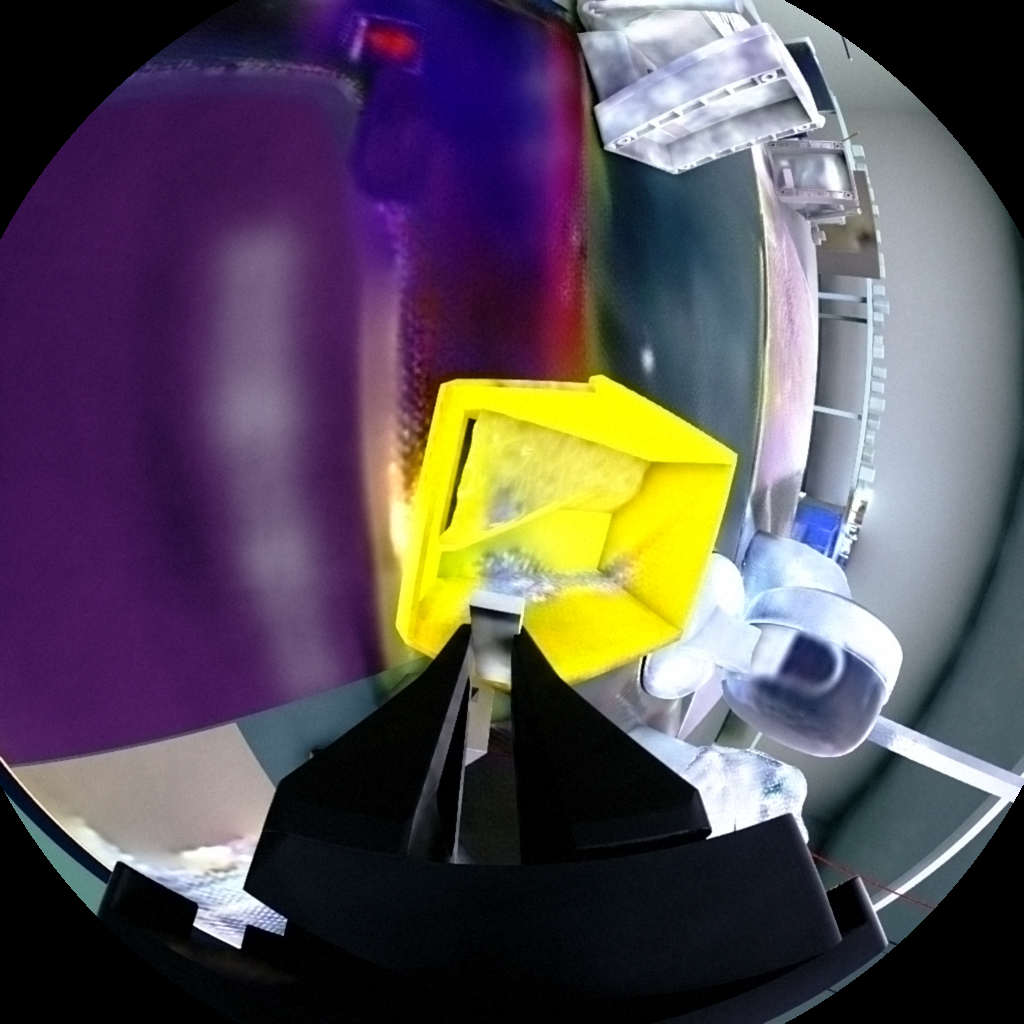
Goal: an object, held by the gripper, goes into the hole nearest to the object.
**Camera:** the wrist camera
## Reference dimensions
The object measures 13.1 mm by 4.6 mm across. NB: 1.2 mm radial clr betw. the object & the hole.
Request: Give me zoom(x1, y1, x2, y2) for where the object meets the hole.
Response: zoom(400, 580, 590, 770)
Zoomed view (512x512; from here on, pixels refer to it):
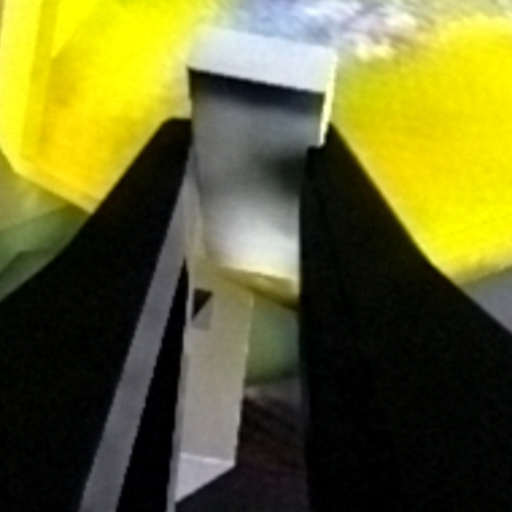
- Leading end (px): (255, 256)
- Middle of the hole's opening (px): (164, 301)
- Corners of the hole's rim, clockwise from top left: (119, 270), (214, 291), (209, 331), (111, 310)
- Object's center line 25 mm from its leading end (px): (258, 186)
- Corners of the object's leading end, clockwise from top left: (211, 231), (306, 249), (300, 280), (204, 262)
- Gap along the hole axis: 28.0 mm
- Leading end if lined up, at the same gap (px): (206, 238)
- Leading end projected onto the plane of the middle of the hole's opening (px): (206, 317)
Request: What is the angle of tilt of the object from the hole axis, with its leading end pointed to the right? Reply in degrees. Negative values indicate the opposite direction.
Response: 15
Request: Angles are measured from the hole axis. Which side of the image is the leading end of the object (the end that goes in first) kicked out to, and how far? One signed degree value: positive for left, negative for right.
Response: -15°
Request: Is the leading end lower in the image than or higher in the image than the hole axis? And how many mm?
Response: 1.7 mm lower
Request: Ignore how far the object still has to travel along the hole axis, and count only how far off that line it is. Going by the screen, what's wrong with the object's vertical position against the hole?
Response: It's low
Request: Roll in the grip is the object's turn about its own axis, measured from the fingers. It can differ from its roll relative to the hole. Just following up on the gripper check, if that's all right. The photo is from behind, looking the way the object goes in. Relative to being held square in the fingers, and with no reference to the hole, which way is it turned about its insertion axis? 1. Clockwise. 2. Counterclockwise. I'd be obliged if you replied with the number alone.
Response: 1
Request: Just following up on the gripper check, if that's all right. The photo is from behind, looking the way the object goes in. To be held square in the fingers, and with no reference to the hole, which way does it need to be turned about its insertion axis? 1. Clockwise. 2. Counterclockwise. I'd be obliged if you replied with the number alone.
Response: 2
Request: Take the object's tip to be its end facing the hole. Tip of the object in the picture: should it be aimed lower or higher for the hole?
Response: lower
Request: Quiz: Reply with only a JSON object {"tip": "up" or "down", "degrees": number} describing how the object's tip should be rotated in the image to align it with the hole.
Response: {"tip": "down", "degrees": 3}
